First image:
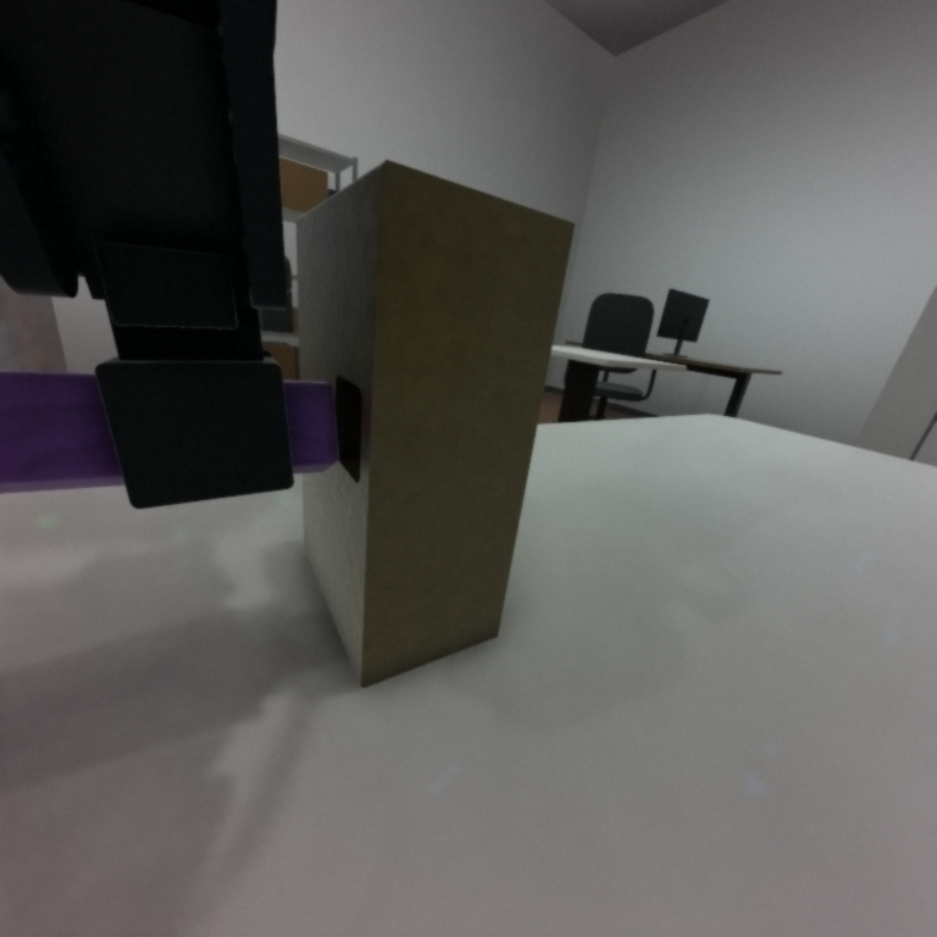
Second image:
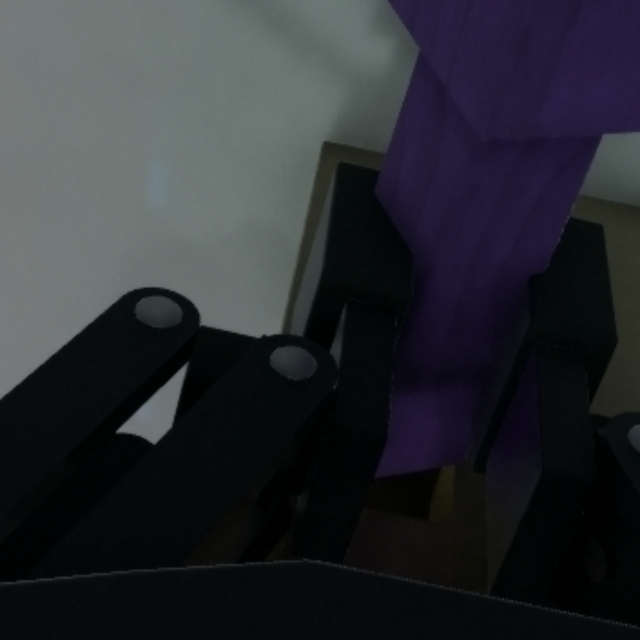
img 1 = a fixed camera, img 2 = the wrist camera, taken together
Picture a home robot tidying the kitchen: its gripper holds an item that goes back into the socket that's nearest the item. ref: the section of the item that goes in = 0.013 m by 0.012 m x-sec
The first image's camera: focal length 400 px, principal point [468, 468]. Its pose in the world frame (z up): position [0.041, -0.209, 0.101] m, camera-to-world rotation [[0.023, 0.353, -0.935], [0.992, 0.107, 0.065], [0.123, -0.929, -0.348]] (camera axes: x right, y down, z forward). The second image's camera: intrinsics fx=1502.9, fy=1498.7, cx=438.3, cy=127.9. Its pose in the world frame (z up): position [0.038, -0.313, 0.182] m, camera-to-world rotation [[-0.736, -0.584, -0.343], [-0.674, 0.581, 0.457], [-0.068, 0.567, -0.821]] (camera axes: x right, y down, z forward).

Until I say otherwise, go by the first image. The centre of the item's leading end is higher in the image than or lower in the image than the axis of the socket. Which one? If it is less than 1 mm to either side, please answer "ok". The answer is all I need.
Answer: ok
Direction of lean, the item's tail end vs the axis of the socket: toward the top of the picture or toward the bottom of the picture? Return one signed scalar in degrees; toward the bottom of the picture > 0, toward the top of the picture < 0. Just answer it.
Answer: -1
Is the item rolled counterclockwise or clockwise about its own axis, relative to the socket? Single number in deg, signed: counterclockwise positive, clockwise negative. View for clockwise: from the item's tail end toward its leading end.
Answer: 28
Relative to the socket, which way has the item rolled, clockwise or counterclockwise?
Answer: counterclockwise
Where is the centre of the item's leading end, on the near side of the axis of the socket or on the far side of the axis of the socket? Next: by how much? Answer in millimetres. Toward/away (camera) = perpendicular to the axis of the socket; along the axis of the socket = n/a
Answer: 0.2 mm to the far side
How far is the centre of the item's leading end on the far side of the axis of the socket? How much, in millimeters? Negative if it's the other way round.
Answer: 0.2
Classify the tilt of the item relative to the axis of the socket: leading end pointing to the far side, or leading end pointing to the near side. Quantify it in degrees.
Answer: 4° to the near side
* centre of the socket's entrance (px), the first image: [347, 427]
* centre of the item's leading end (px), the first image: [330, 429]
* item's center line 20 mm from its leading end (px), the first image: [184, 432]
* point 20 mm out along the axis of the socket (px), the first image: [206, 431]
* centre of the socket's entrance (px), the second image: [380, 446]
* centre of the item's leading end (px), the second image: [387, 425]
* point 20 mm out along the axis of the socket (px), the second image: [422, 294]
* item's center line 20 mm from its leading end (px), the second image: [444, 272]
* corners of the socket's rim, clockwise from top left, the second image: [316, 374], [459, 402], [450, 524], [293, 494]
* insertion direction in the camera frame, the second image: [-0.21, 0.80, 0.57]
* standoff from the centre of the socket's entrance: 2.7 mm
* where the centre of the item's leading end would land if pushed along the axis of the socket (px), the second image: [381, 444]
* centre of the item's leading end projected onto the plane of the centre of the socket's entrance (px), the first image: [347, 428]
